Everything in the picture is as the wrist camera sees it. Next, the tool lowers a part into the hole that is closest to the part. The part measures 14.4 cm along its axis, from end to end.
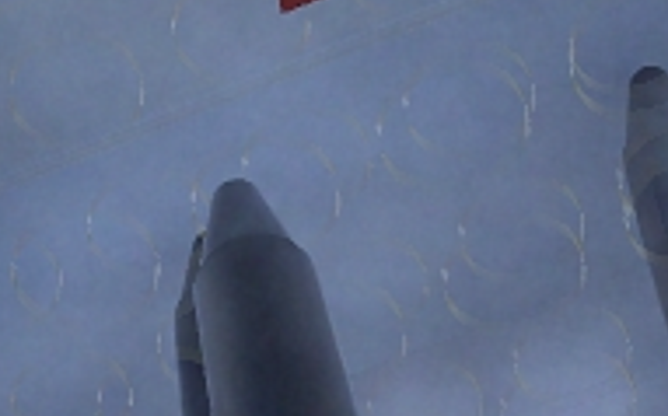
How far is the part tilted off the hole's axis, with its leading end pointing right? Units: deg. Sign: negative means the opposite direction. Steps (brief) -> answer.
Leading end at (234, 191)
20 mm back along its center line: (267, 338)
If it were straight, that would be at (252, 340)
The difference has a component of 14.6 px right
At about 12.84 px/mm, that's 14.6 / 12.84 = 1.1 mm
Its back end leans asin(1.1 / 20) = 3° that way, so its leading end points left
Answer: -3

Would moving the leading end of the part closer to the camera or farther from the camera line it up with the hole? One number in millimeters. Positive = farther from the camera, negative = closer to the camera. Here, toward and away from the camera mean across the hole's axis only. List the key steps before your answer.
Leading end at (234, 191), hole at (266, 205)
Gap along the axis ≈ 3.7 mm
Pushed straight in, it lands at (231, 165)
Its miss has a component of 44.1 px closer to the camera
Scale that way ≈ 9.7 px/mm
Offset = 44.1 / 9.7 = 4.5 mm
Answer: 4.5

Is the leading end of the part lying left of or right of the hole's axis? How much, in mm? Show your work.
Leading end at (234, 191), hole at (266, 205)
Gap along the axis ≈ 3.7 mm
Pushed straight in, it lands at (231, 165)
Its miss has a component of 30.0 px left
Scale that way ≈ 11.66 px/mm
Offset = 30.0 / 11.66 = 2.6 mm
Answer: Left, 2.6 mm

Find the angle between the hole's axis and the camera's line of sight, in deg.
36°

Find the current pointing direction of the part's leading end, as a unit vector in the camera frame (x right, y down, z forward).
[-0.15, -0.70, 0.70]

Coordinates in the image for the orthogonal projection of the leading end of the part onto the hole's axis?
(270, 231)
